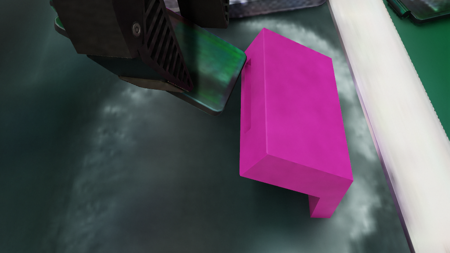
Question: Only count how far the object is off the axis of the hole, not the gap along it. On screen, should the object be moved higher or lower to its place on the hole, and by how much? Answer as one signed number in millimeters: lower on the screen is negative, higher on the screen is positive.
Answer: -2.0 mm

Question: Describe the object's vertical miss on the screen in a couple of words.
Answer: Too far up

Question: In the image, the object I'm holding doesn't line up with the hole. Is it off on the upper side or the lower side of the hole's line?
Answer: upper

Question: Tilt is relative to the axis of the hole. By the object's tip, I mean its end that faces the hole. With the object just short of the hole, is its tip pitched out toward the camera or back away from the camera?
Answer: Out toward the camera

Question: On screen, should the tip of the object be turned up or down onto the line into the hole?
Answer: up

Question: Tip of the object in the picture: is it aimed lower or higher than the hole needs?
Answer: lower
